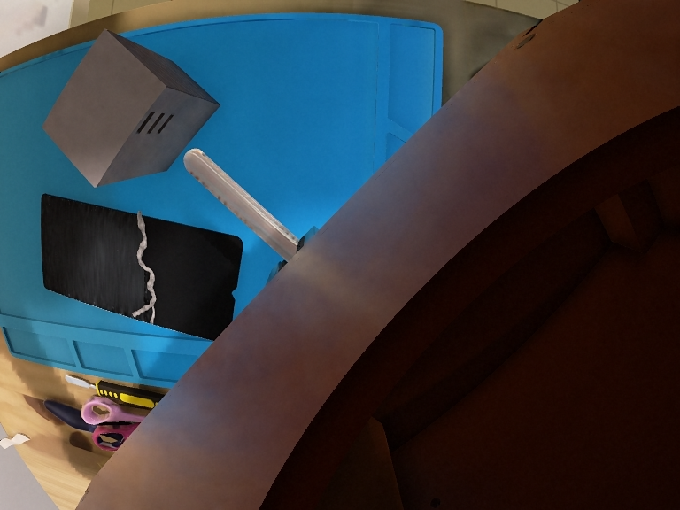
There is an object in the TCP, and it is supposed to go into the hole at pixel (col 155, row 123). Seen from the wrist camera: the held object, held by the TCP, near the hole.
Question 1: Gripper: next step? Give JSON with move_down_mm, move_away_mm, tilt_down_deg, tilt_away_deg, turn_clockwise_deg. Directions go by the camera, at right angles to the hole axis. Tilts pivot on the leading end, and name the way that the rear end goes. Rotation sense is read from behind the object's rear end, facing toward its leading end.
{"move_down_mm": 0.3, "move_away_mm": 7.6, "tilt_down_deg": 1, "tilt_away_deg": 0, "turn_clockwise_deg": 1}
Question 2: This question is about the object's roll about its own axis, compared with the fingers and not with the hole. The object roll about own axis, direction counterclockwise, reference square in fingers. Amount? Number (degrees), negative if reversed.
3
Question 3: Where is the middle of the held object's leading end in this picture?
x=186, y=152
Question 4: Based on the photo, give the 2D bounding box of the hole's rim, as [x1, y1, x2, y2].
[146, 113, 165, 133]
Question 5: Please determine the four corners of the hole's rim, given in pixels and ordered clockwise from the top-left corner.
x=161, y=113, x=165, y=113, x=149, y=133, x=146, y=133
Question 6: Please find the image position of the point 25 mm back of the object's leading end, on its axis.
x=230, y=192
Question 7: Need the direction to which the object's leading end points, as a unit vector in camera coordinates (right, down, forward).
[-0.71, -0.66, -0.24]
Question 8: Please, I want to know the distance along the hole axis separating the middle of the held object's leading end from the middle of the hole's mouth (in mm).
23
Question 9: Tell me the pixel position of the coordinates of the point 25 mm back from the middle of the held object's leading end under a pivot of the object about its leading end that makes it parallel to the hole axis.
x=229, y=193
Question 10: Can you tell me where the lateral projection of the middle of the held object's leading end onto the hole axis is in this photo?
x=189, y=156
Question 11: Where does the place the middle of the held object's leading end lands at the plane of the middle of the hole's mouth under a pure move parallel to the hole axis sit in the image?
x=151, y=118
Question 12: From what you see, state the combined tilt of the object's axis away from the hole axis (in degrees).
1
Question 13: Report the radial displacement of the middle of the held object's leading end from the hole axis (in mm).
8
